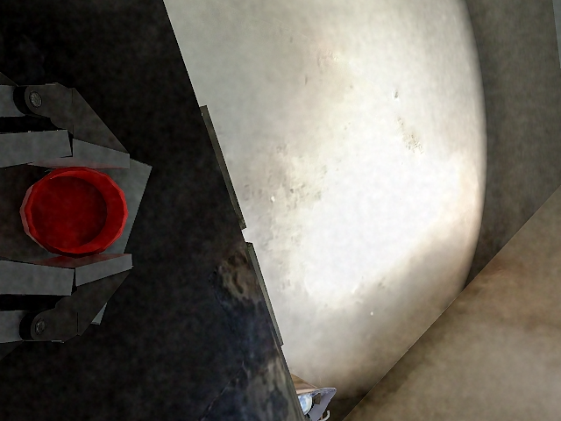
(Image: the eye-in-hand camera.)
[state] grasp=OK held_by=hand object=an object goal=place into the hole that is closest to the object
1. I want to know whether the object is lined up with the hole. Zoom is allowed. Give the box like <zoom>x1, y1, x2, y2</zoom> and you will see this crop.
<zoom>0, 130, 210, 340</zoom>
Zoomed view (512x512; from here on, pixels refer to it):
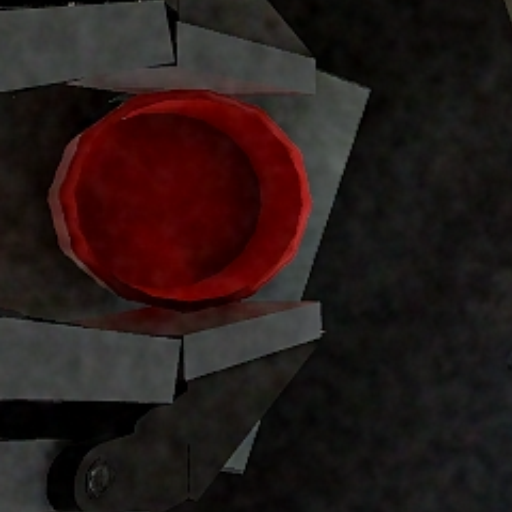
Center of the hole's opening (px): (174,186)
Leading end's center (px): (166,201)
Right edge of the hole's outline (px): (280,187)
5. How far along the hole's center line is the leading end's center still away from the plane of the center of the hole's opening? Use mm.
Can't tell exactly when looking along the axis: probably 0 to 9 mm. A look from the side would settle it.
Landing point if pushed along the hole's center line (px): (163,201)
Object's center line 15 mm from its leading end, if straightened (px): (182,201)
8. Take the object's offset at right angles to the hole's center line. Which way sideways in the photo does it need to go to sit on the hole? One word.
right
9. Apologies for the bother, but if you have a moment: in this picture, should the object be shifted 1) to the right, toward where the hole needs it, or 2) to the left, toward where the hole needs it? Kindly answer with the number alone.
1
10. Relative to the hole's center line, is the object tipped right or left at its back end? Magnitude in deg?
0 deg
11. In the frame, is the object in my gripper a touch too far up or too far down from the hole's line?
down
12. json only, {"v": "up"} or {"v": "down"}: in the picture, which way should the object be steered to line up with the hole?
{"v": "up"}
